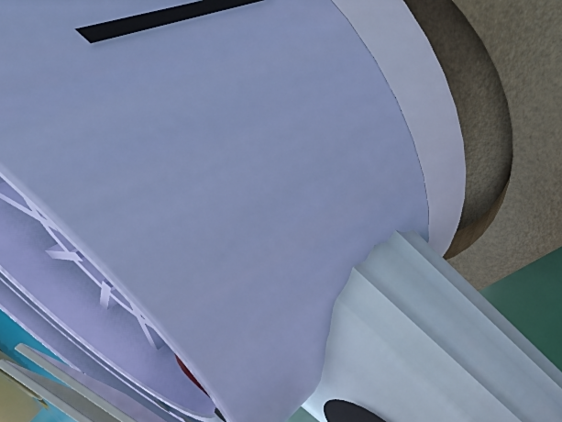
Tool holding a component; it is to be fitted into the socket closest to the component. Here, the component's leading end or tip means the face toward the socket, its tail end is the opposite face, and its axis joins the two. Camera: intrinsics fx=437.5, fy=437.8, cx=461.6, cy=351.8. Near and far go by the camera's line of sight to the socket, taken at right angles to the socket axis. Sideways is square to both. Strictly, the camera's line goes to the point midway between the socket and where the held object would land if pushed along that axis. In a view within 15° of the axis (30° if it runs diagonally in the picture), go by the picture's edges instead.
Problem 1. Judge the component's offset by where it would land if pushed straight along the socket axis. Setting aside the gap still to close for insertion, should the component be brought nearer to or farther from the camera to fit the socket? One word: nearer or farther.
farther
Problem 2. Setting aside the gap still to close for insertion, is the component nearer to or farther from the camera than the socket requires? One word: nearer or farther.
nearer
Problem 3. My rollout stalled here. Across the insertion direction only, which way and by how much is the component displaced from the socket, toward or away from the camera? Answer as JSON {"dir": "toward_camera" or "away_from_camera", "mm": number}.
{"dir": "toward_camera", "mm": 4.5}
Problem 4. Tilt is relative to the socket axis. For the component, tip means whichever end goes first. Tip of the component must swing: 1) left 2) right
1
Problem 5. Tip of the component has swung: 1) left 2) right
2
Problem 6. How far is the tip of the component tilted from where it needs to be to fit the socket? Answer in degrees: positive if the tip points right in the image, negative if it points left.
+11°
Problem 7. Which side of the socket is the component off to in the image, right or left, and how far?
Left, 5.8 mm
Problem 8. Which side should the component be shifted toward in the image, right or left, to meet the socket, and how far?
Right, 5.8 mm
